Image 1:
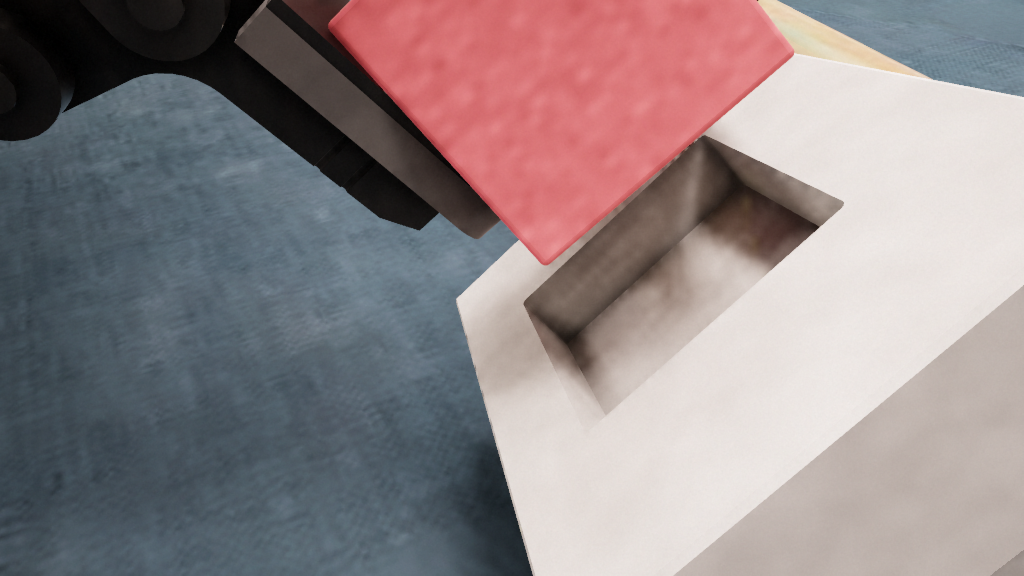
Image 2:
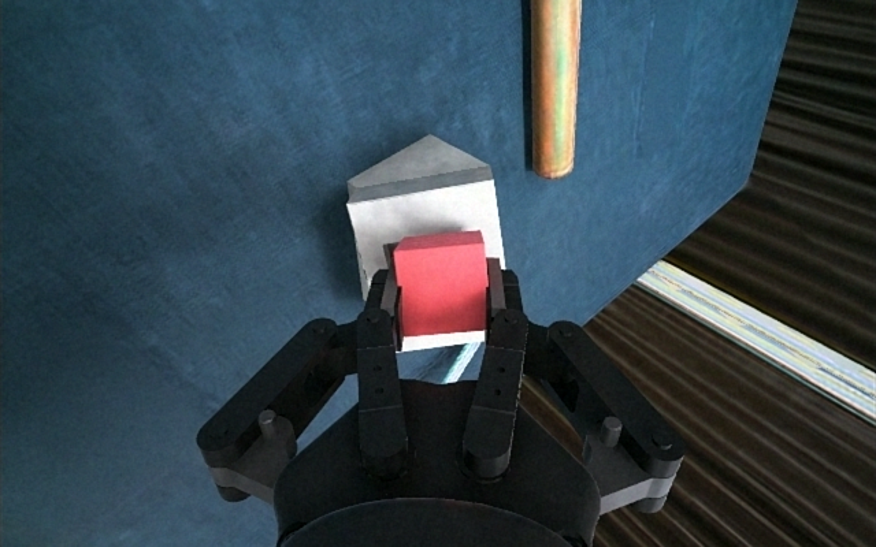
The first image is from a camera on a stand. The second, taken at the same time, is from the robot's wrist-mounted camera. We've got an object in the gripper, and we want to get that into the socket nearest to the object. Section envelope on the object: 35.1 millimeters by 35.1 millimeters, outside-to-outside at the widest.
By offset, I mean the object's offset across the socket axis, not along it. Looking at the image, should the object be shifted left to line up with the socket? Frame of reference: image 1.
Yes
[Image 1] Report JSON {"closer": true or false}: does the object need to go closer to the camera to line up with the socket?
{"closer": true}
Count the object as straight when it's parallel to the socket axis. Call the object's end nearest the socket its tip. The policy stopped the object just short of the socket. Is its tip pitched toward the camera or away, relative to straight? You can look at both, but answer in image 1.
Its tip is pitched toward the camera.
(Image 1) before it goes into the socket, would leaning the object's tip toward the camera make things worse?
yes
